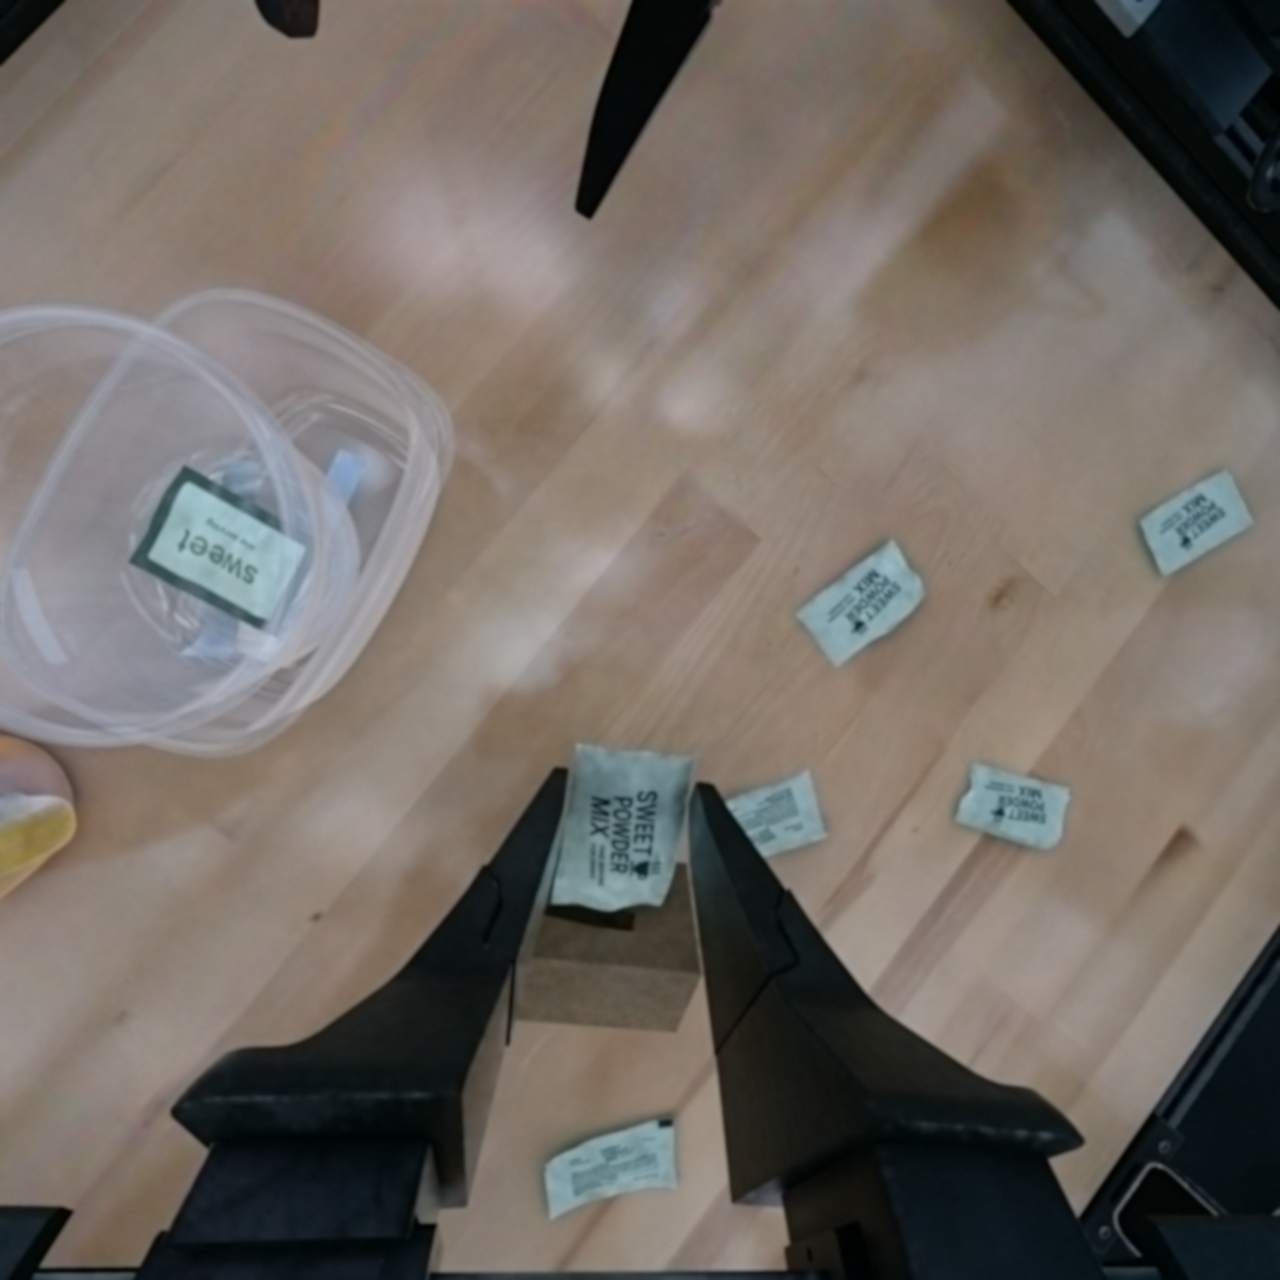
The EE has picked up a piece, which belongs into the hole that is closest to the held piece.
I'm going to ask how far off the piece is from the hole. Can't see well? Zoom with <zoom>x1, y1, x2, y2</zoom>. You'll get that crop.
<zoom>430, 700, 730, 1000</zoom>
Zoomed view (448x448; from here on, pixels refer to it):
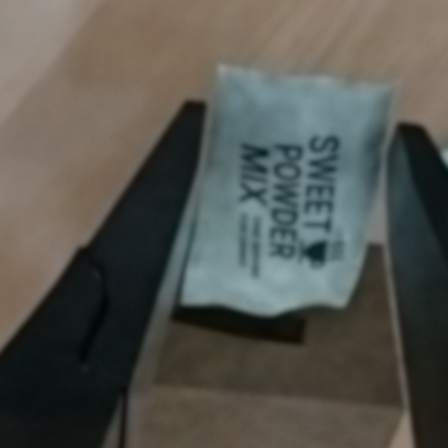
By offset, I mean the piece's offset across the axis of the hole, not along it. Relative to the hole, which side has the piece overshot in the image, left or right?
Right
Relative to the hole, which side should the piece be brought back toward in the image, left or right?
Left
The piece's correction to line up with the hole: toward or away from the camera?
Away
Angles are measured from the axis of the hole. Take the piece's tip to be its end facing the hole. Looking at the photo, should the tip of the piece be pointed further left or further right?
It should be pointed further left.
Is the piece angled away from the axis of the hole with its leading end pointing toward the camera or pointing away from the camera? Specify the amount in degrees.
toward, 1°
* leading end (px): [263, 307]
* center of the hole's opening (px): [229, 321]
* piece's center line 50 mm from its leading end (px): [304, 119]
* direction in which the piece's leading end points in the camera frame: [-0.17, 0.89, 0.41]
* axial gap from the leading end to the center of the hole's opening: 10 mm
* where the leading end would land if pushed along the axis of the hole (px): [255, 338]
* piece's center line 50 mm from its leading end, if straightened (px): [311, 124]
